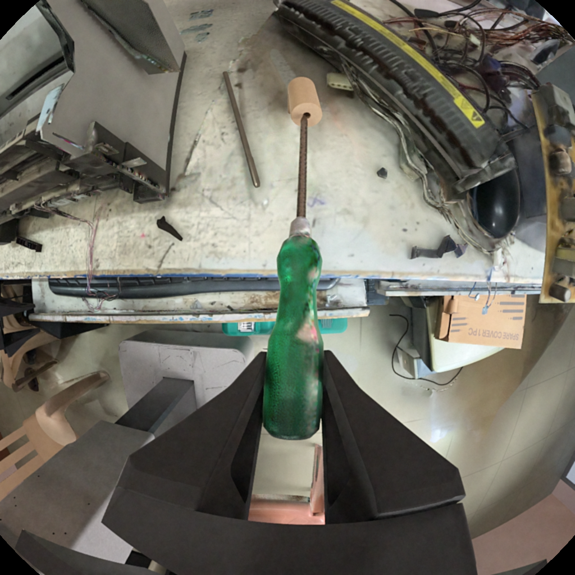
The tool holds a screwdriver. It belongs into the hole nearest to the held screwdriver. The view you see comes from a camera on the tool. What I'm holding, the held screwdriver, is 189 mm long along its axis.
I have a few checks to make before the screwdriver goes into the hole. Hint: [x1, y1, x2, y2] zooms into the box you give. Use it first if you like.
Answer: [250, 80, 350, 180]
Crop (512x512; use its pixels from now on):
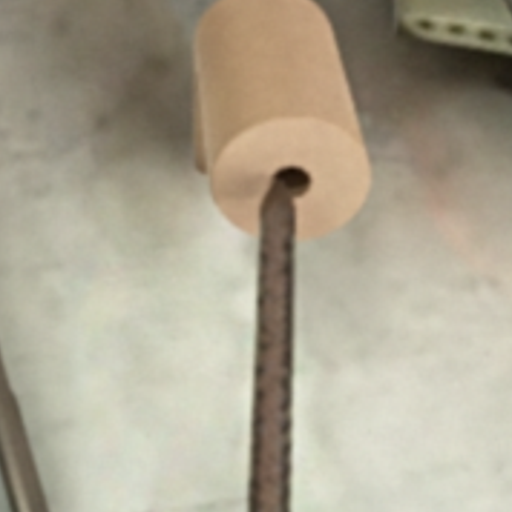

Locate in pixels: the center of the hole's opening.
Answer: (290, 182)

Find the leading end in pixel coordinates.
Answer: (278, 183)

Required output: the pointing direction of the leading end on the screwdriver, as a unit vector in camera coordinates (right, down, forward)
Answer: [0.05, -0.95, 0.31]

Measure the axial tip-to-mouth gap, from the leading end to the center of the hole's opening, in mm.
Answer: 0.9 mm

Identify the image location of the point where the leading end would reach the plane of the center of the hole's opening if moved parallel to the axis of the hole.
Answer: (277, 180)

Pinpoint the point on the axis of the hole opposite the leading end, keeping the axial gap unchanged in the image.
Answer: (291, 185)

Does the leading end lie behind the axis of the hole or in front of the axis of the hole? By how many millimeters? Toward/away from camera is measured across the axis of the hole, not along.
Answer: in front, 0.7 mm

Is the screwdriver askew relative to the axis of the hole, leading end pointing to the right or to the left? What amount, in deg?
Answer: right, 6°

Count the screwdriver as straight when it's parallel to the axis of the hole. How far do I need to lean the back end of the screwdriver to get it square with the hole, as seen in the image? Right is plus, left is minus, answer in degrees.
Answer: 6°
